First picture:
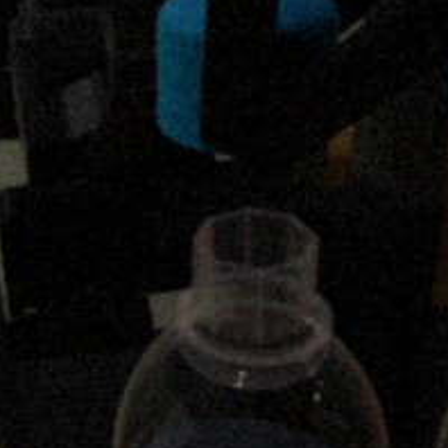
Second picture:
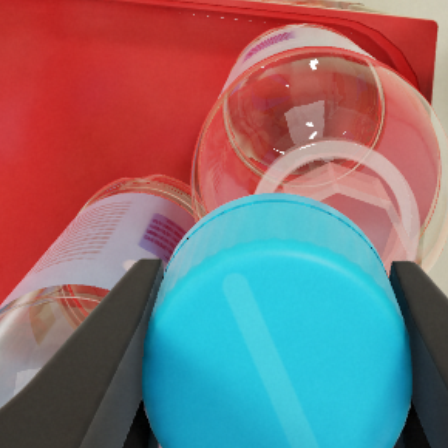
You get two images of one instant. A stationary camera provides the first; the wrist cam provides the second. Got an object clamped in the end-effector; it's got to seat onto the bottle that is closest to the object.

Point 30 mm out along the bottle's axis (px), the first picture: [259, 100]
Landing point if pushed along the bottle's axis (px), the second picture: [274, 237]
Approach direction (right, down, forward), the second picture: [0.01, -0.02, 1.00]
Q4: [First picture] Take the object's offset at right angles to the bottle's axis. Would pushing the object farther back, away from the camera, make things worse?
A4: No
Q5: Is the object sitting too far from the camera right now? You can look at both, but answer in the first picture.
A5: No
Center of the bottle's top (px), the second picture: [341, 257]
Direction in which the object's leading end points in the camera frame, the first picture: [0.09, 0.88, 0.47]
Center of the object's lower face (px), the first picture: [243, 117]
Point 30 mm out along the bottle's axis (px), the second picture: [359, 330]
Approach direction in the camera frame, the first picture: [0.10, 0.87, 0.48]
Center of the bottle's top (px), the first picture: [255, 238]
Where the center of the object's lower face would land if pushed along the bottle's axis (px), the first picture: [239, 268]
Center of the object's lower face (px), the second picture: [275, 309]
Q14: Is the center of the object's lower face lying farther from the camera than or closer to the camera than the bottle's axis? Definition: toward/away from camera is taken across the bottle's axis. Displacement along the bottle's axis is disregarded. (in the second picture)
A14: Closer
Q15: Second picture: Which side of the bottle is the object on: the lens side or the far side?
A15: the lens side
